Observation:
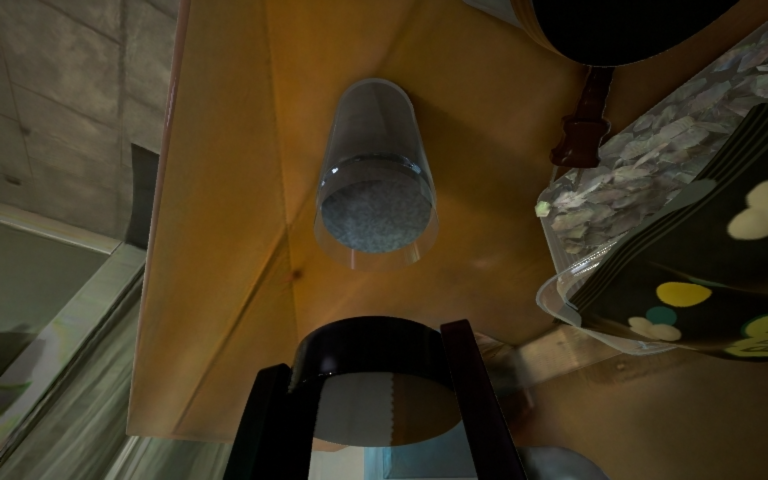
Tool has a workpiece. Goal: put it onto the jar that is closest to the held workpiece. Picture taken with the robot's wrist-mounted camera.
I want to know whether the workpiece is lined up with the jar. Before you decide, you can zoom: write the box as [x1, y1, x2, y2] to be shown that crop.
[200, 70, 600, 470]
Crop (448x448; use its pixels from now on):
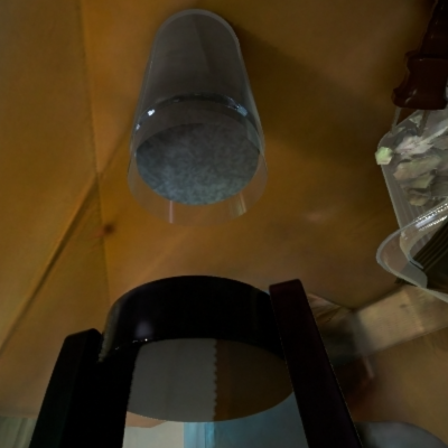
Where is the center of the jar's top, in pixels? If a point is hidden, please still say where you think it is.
(197,163)
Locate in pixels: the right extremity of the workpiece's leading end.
(286,330)
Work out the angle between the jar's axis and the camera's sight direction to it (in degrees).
40 deg
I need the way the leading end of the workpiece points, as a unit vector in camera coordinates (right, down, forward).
[-0.01, -0.61, 0.79]
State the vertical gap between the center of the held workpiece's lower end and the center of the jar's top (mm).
41.9 mm
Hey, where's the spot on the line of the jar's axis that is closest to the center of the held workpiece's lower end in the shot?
(199,293)
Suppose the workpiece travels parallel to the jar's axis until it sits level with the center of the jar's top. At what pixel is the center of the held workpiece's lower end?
(195,206)
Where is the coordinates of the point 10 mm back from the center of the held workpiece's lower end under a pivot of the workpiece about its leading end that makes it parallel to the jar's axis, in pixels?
(197,375)
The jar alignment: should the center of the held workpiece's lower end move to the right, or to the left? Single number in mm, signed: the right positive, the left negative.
0.8
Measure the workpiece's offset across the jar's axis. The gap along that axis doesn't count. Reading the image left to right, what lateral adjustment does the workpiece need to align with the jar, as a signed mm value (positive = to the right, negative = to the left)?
+0.8 mm
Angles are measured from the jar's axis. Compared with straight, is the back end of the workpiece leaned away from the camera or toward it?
Toward the camera
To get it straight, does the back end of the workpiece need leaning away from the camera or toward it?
Away from the camera
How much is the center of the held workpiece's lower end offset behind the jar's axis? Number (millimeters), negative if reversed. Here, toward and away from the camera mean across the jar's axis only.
18.9
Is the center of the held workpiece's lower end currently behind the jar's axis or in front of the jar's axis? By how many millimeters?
Behind, 18.9 mm
